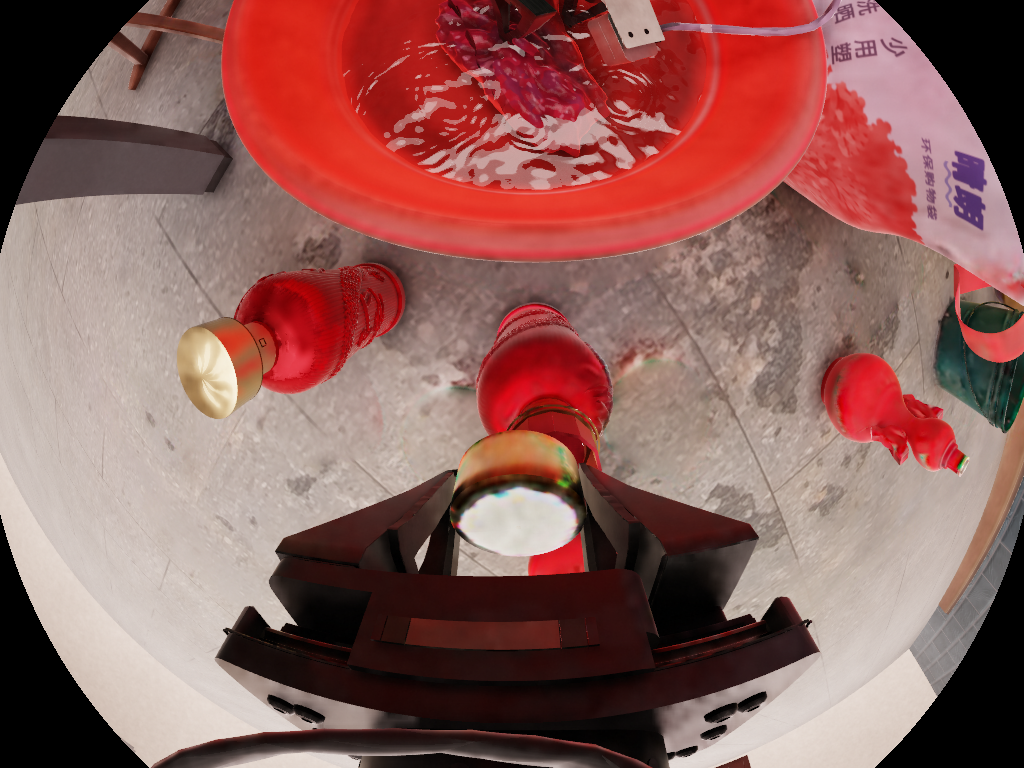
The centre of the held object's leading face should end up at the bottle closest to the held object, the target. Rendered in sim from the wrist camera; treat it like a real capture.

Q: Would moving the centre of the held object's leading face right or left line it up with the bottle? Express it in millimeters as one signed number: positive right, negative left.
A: 14.3
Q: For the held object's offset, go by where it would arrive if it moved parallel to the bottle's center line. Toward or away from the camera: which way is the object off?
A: Toward the camera
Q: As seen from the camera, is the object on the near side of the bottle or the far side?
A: near
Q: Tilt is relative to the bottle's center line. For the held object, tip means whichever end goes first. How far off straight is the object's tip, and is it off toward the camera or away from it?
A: 10°, toward the camera
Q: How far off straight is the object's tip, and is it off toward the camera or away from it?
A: 10°, toward the camera
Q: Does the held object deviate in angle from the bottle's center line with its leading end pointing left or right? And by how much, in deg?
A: 0 deg
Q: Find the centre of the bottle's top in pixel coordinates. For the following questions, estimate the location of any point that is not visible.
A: (554, 473)
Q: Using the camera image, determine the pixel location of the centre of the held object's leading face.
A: (518, 475)
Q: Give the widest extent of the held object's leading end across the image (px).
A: 120
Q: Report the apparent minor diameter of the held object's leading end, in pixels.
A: 83
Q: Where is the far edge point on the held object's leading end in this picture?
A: (522, 512)
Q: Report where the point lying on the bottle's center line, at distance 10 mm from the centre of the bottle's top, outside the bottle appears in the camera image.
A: (556, 487)
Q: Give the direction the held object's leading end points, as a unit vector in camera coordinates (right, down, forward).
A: [0.00, -0.52, 0.85]
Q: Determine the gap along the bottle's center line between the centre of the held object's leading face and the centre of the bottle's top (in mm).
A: 10.7
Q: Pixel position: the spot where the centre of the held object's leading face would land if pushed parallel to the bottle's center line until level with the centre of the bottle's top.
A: (518, 460)
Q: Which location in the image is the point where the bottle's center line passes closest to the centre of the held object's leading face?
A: (556, 488)
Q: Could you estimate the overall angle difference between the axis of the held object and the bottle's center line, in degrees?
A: 10
